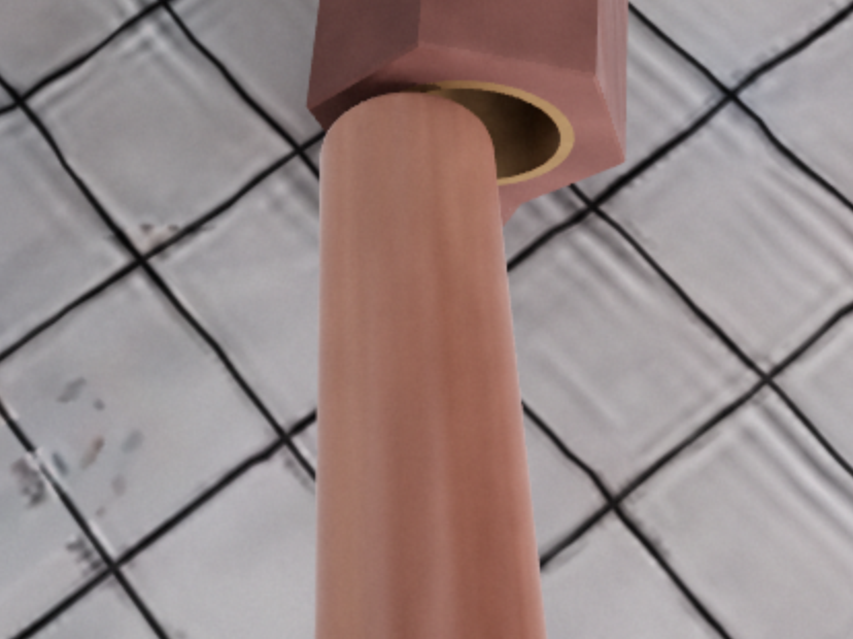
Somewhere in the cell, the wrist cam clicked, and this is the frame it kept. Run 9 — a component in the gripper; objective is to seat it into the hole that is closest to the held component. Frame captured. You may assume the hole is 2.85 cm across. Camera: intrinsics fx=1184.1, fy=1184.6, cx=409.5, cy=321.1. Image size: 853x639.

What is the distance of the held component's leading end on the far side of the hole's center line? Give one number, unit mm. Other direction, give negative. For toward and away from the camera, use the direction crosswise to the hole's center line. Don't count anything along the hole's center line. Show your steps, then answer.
Leading end at (406, 152), hole at (469, 137)
Gap along the axis ≈ 6.2 mm
Pushed straight in, it lands at (409, 116)
Its miss has a component of 16.3 px toward the camera
Scale that way ≈ 3.27 px/mm
Offset = 16.3 / 3.27 = 5.0 mm
Final answer: -5.0
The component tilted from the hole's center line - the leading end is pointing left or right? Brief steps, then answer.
Leading end at (406, 152)
50 mm back along its center line: (420, 437)
If it were straight, that would be at (377, 476)
The difference has a component of 40.7 px right
At about 7.63 px/mm, that's 40.7 / 7.63 = 5.3 mm
Its tail end leans asin(5.3 / 50) = 6° that way, so its leading end points left
Final answer: Left
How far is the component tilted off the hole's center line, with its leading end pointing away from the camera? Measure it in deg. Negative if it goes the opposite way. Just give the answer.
16
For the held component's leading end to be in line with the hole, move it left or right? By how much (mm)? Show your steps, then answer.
Leading end at (406, 152), hole at (469, 137)
Gap along the axis ≈ 6.2 mm
Pushed straight in, it lands at (409, 116)
Its miss has a component of 60.5 px left
Scale that way ≈ 6.46 px/mm
Offset = 60.5 / 6.46 = 9.4 mm
Final answer: 9.4 mm right
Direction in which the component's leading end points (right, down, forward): [-0.04, -0.80, 0.60]
